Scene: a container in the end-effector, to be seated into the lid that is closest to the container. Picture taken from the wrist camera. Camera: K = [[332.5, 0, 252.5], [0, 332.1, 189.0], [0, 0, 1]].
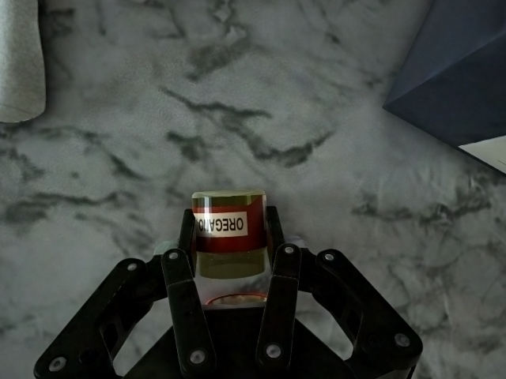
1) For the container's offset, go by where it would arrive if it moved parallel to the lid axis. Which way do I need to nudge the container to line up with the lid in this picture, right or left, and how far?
Right, 4.3 mm

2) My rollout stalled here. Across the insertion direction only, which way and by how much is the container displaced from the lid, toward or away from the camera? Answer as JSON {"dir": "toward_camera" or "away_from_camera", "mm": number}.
{"dir": "toward_camera", "mm": 3.3}

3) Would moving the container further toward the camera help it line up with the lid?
No

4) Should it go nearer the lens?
No

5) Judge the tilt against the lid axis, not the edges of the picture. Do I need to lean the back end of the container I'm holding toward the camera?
No.

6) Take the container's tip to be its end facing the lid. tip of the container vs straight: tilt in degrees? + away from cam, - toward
+1.6°
